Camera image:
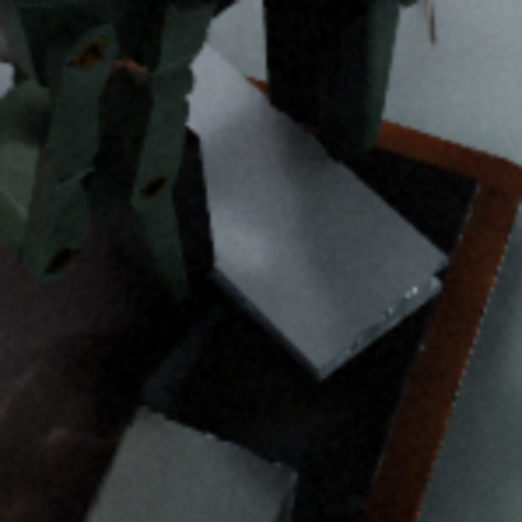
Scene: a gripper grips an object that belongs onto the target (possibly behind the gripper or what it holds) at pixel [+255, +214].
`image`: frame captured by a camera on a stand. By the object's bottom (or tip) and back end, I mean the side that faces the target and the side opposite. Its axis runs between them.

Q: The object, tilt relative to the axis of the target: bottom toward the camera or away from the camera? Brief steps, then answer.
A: Bottom at (256, 197)
10 mm back along its center line: (254, 171)
If it were straight, that would be at (260, 164)
The difference has a component of 7.3 px toward the camera
At about 3.62 px/mm, that's 7.3 / 3.62 = 2.0 mm
Its back end leans asin(2.0 / 10) = 12° that way, so its bottom points away from the camera
Answer: away
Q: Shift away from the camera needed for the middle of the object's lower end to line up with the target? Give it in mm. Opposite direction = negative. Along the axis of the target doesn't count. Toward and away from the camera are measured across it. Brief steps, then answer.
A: Bottom at (256, 197), target at (255, 214)
Gap along the axis ≈ 6.1 mm
Pushed straight on, it lands at (254, 216)
Its miss has a component of 2.3 px toward the camera
Scale that way ≈ 3.59 px/mm
Offset = 2.3 / 3.59 = 0.6 mm
Answer: 0.6
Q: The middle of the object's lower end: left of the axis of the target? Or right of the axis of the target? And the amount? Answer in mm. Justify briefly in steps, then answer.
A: Bottom at (256, 197), target at (255, 214)
Gap along the axis ≈ 6.1 mm
Pushed straight on, it lands at (254, 216)
Its miss has a component of 0.8 px left
Scale that way ≈ 4.75 px/mm
Offset = 0.8 / 4.75 = 0.2 mm
Answer: left, 0.2 mm
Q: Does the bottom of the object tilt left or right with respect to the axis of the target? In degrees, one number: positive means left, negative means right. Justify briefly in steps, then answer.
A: Bottom at (256, 197)
10 mm back along its center line: (254, 171)
If it were straight, that would be at (260, 164)
The difference has a component of 5.3 px left
At about 4.94 px/mm, that's 5.3 / 4.94 = 1.1 mm
Its back end leans asin(1.1 / 10) = 6° that way, so its bottom points right
Answer: -6
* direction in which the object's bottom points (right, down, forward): [0.07, 0.59, 0.81]
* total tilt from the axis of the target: 13°
